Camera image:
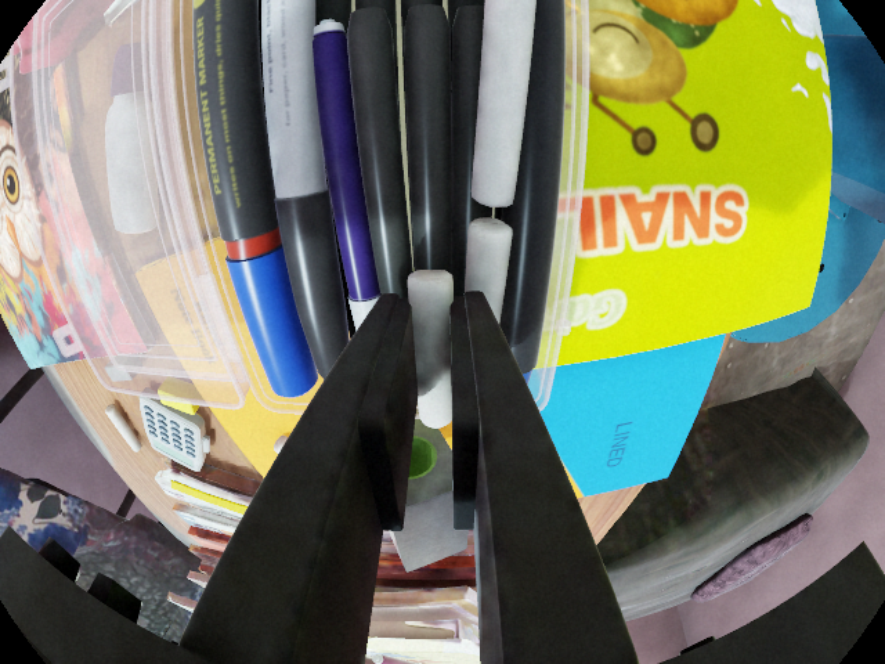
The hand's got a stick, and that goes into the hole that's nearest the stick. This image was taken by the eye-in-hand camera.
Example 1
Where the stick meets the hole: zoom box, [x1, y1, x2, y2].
[340, 260, 560, 480]
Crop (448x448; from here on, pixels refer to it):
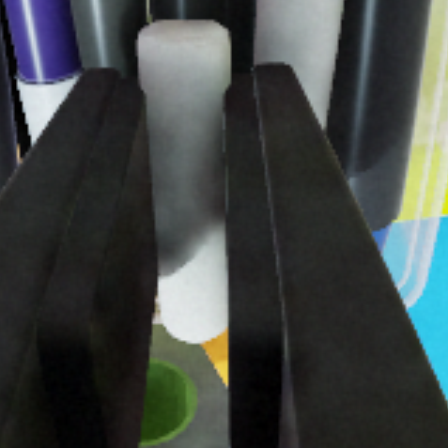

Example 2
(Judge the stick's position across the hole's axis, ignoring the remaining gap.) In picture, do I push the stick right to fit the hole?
No

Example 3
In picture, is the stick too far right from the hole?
Yes

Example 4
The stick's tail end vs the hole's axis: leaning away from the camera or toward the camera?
Away

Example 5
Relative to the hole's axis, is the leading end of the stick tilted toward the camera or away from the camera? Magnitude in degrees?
7° toward

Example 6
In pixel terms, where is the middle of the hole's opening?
(140, 400)

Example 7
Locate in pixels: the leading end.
(197, 323)

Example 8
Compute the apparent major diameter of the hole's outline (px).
101

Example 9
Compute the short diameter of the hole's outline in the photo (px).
79

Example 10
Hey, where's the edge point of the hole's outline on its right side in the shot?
(191, 395)

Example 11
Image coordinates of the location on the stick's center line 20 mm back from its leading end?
(190, 177)

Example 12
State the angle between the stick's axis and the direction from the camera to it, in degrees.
50

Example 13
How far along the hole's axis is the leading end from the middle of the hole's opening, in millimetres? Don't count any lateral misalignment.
15.1 mm

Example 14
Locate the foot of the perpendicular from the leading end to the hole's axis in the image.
(130, 325)

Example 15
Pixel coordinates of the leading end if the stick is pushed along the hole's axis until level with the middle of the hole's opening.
(200, 398)

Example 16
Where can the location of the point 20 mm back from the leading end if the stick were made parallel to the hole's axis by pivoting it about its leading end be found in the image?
(191, 190)
